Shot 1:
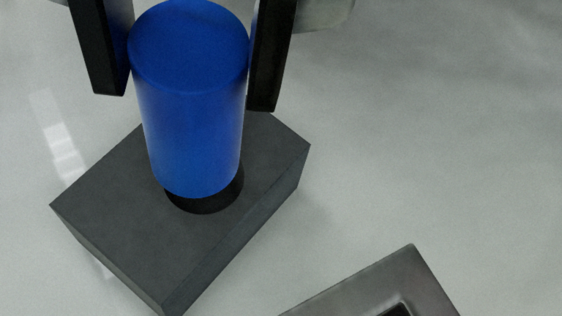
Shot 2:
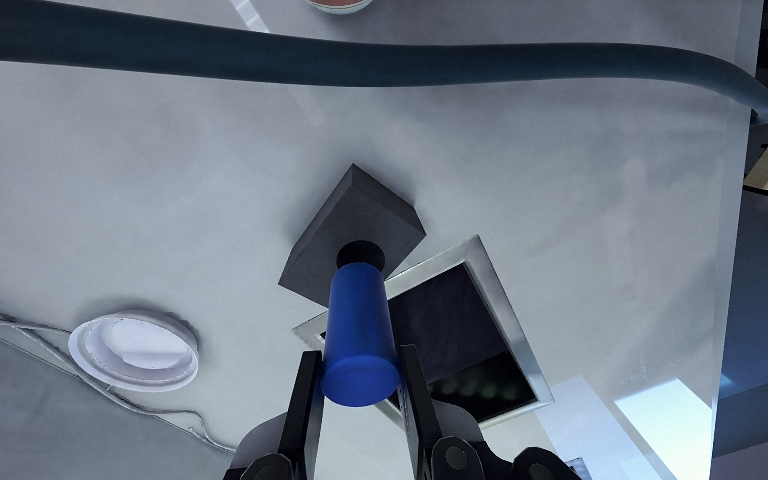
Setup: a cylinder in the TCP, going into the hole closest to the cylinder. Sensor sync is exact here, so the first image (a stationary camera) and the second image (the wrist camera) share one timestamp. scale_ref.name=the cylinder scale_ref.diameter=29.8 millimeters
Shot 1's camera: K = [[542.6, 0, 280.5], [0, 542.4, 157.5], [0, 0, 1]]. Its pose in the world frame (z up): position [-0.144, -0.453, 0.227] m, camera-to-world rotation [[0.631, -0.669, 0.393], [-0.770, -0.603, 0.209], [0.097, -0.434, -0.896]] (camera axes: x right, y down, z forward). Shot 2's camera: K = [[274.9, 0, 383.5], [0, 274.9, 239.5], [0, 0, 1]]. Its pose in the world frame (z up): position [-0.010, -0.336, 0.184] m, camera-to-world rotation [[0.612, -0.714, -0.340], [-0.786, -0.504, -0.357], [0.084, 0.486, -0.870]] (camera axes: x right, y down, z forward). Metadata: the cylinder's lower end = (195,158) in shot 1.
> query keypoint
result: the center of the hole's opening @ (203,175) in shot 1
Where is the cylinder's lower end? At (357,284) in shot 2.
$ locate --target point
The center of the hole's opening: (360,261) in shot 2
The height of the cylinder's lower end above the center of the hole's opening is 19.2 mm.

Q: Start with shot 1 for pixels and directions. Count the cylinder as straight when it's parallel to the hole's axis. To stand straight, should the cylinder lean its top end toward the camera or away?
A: toward
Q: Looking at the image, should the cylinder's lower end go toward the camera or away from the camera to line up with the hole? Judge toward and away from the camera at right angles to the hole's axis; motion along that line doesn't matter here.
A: Away
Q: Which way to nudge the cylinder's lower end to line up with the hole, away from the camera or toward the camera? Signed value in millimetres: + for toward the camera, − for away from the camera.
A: -1.9
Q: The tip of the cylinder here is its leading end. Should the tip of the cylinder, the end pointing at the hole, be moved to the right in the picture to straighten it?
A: Yes
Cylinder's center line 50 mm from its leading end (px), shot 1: (191,69)
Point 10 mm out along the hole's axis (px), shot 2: (361,271)
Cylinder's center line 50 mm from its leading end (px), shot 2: (360,358)
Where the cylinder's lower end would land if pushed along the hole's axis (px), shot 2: (357,264)
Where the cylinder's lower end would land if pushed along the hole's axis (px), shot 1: (197,181)
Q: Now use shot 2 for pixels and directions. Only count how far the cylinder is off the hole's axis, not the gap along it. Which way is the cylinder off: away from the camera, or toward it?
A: away
